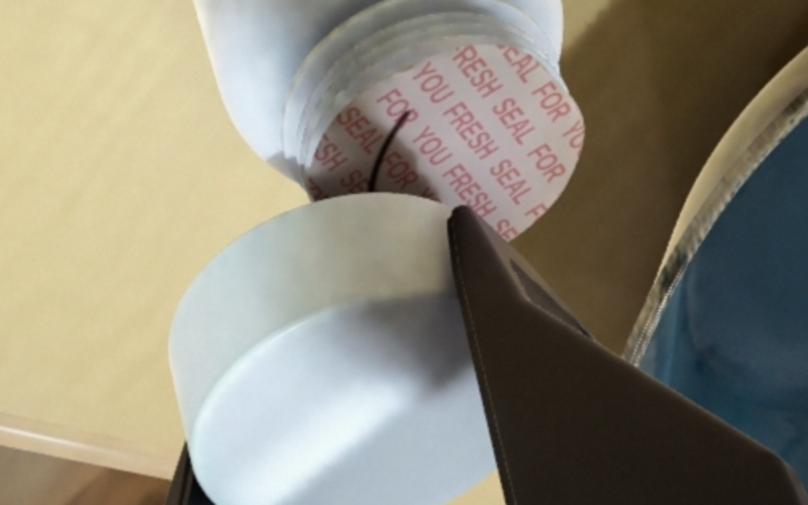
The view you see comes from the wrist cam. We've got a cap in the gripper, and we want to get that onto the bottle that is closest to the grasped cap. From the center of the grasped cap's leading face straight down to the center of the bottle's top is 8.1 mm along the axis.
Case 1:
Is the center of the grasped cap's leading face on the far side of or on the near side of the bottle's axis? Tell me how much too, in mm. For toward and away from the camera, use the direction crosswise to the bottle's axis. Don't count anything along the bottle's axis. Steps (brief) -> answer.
Leading end at (339, 322), bottle at (452, 168)
Gap along the axis ≈ 8.1 mm
Pushed straight on, it lands at (324, 277)
Its miss has a component of 54.6 px to the far side
Scale that way ≈ 5.35 px/mm
Offset = 54.6 / 5.35 = 10.2 mm
=> 10.2 mm to the far side
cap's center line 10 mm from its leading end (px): (359, 381)
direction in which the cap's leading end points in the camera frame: [-0.25, -0.61, 0.76]
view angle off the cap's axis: 49°
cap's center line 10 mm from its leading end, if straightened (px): (359, 381)
